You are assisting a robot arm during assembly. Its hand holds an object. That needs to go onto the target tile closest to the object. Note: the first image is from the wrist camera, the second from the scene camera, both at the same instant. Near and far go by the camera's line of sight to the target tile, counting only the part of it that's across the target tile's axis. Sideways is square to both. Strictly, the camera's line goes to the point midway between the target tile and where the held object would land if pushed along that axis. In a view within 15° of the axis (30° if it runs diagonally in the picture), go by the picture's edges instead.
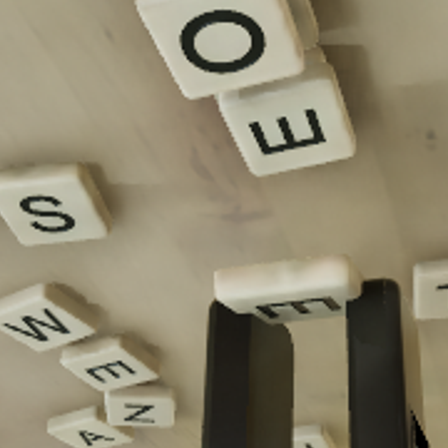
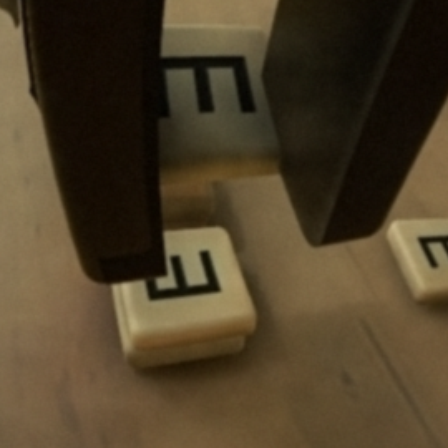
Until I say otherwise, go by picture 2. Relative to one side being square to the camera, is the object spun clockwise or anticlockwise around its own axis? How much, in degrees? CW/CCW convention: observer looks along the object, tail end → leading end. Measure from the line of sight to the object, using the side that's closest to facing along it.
14° anticlockwise
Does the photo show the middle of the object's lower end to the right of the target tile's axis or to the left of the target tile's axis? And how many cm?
0.02 cm right
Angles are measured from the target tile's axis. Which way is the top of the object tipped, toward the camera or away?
toward
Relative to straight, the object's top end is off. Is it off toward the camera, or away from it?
toward
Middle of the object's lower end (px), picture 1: (296, 278)
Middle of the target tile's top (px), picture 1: (290, 132)
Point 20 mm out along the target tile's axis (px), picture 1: (293, 228)
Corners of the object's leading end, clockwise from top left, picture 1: (211, 269), (347, 251), (372, 286), (254, 300)
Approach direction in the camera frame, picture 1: [-0.04, -0.82, 0.57]
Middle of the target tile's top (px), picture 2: (182, 274)
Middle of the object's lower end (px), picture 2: (196, 109)
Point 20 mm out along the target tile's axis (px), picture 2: (187, 173)
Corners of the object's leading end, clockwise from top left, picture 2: (114, 47), (259, 46), (291, 174), (121, 191)
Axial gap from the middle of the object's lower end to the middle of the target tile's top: 2.94 cm
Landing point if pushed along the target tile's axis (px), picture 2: (183, 273)
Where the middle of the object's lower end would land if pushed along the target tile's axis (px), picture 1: (291, 131)
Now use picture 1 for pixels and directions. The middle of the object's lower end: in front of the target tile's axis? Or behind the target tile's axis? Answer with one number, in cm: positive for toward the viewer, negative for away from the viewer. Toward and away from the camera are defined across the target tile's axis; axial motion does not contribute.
0.03
